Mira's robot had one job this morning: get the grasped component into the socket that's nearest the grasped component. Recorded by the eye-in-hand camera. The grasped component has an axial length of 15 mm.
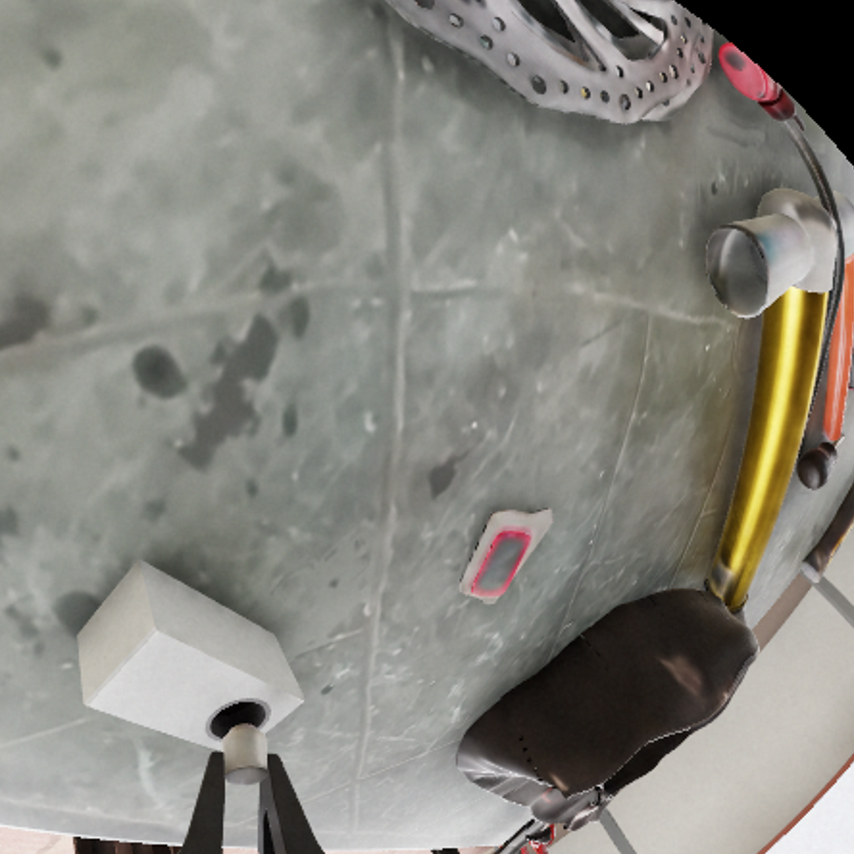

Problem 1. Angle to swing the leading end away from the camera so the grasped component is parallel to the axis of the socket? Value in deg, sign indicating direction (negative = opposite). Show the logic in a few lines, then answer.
Leading end at [242, 730]
10 mm back along its center line: [246, 762]
If it were straight, that would be at [253, 759]
The difference has a component of 0.3 px away from the camera
At about 1.88 px/mm, that's 0.3 / 1.88 = 0.2 mm
Its rear end leans asin(0.2 / 10) = 1° that way, so its leading end points towards the camera
Answer: 1
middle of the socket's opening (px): [238, 721]
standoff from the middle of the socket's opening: 3.9 mm
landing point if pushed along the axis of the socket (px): [239, 720]
